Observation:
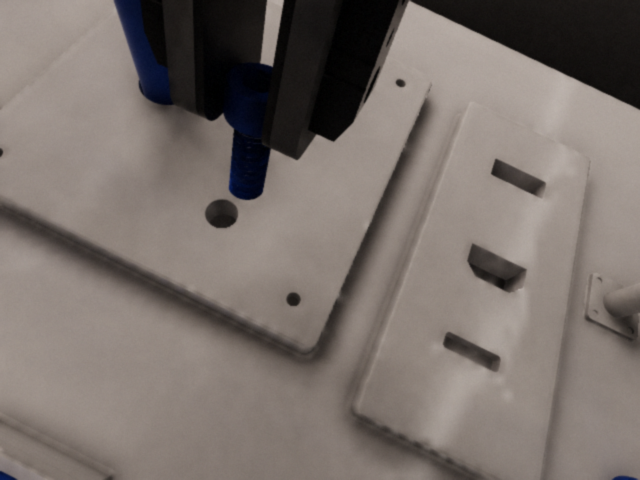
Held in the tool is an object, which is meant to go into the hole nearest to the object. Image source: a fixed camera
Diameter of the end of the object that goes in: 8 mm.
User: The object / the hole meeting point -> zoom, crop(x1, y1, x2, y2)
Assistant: crop(140, 40, 400, 300)
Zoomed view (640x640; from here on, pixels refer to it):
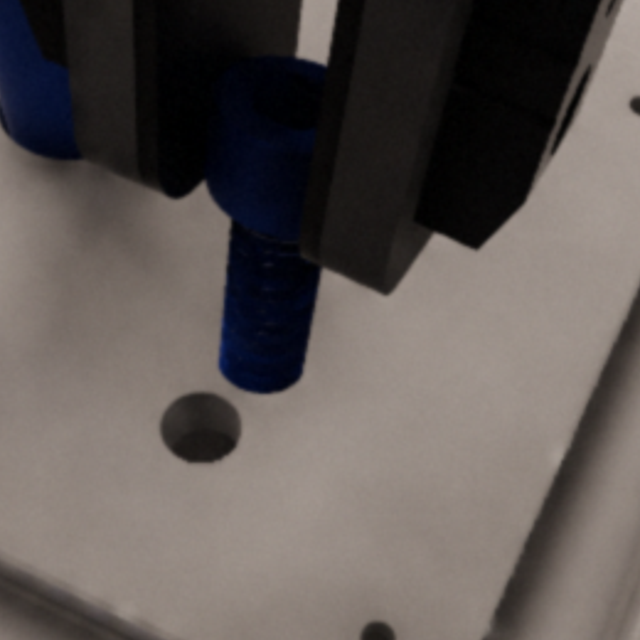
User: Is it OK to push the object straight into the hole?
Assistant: Not yet. Tilt the object's top 6 degrees left and 13 degrees to the near side, pivoting on its bottom. Move the object 7 mm left and 4 mm to the far side. Then push it straight in.
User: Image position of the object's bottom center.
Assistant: [261, 365]
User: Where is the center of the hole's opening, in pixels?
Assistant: [201, 427]
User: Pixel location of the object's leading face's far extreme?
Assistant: [257, 335]
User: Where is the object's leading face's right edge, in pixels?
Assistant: [303, 367]
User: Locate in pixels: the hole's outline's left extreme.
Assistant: [161, 429]
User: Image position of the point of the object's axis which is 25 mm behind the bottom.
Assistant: [292, 138]
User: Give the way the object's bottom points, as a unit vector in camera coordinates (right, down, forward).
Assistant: [-0.24, 0.59, 0.77]
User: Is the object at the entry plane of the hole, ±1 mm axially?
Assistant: no
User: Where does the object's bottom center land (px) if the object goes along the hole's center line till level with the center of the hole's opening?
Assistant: [261, 453]
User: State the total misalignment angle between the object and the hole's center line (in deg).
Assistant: 15 degrees
